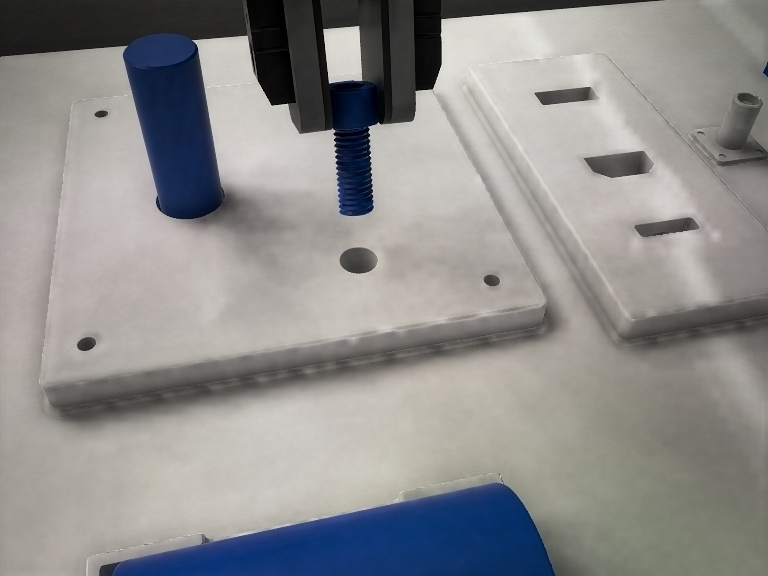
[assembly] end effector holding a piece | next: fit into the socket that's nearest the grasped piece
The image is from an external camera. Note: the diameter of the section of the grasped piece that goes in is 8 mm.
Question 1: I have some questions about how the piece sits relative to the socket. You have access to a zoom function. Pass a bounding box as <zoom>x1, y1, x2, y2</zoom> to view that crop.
<zoom>230, 70, 470, 310</zoom>
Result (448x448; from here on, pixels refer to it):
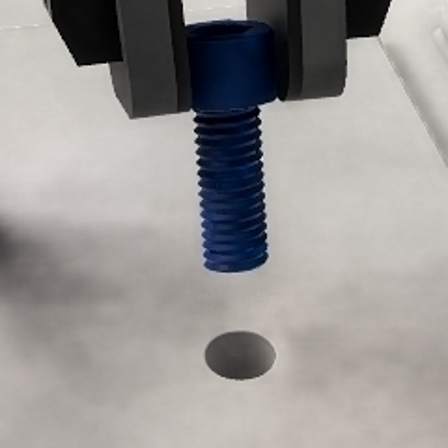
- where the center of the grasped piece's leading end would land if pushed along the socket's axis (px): (236, 332)
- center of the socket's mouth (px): (240, 354)
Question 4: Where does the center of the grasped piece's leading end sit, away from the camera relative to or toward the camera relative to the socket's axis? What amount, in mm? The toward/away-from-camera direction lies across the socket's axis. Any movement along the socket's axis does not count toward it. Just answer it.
away, 4.3 mm
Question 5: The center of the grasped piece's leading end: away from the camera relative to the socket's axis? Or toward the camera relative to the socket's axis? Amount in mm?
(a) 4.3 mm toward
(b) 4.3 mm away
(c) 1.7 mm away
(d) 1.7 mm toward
b
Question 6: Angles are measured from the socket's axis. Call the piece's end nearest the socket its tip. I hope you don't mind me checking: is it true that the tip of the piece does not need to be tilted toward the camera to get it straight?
Yes
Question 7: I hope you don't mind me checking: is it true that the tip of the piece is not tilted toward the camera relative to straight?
No
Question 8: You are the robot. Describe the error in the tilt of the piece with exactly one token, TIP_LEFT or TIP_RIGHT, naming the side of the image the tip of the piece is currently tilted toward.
TIP_RIGHT
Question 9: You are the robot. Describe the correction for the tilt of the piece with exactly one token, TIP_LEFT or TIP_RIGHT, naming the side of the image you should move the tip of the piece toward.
TIP_LEFT
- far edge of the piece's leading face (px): (237, 251)
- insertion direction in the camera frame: [-0.03, 0.70, 0.71]
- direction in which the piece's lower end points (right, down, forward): [0.04, 0.90, 0.43]
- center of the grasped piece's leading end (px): (236, 262)
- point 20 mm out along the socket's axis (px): (240, 230)
